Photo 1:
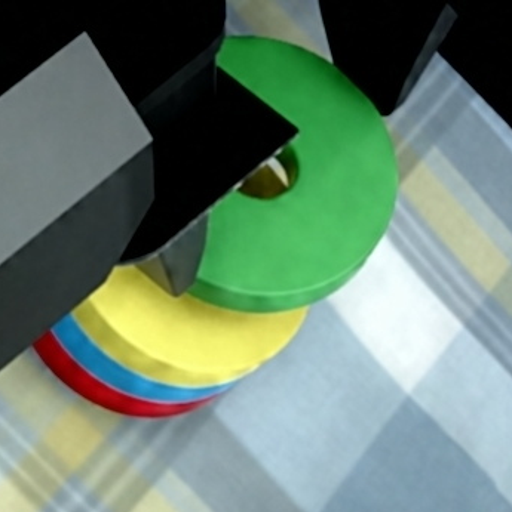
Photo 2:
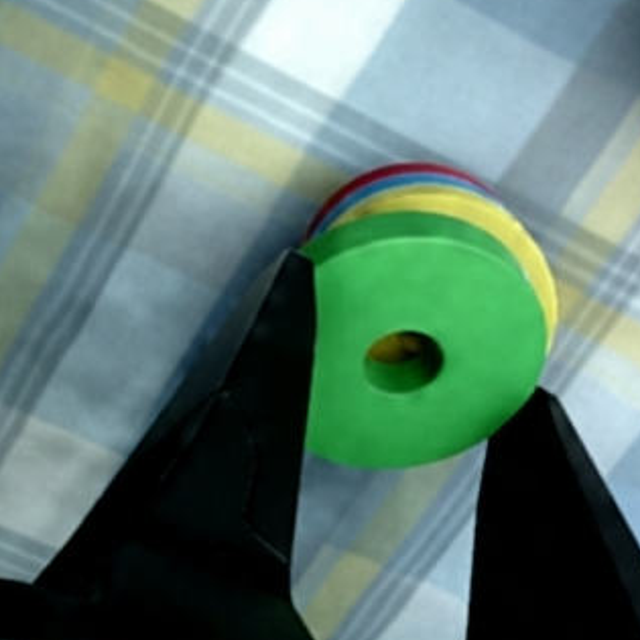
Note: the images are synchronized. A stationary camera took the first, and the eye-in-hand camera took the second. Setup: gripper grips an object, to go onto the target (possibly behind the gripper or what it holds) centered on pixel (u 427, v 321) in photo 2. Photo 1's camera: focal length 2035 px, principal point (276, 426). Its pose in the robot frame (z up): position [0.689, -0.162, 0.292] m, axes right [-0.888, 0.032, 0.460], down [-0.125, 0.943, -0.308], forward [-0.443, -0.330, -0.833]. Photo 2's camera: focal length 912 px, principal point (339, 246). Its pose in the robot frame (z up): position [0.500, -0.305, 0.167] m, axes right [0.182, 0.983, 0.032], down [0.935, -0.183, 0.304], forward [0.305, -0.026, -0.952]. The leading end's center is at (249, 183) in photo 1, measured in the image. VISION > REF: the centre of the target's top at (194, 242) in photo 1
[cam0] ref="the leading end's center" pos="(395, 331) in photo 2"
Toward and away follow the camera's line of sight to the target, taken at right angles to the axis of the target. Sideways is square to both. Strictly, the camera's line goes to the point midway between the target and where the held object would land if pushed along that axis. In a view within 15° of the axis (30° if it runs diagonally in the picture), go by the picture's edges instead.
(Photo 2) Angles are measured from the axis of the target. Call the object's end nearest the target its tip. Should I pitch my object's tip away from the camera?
Yes.
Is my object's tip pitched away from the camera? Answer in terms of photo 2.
No.
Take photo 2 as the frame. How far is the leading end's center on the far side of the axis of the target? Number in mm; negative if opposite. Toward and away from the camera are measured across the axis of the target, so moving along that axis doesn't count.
-5
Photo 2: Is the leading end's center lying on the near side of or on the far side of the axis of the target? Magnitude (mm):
5 mm to the near side
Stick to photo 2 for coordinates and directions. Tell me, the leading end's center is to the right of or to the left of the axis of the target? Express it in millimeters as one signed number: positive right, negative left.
-6
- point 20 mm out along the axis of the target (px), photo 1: (251, 191)
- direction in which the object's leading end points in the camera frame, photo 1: [-0.21, 0.31, 0.93]
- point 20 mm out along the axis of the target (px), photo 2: (444, 373)
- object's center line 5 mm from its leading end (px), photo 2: (400, 352)
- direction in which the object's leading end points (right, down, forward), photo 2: [-0.10, -0.53, 0.84]
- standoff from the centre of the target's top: 12 mm
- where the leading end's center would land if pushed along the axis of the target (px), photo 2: (388, 304)
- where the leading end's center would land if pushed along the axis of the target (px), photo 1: (217, 212)
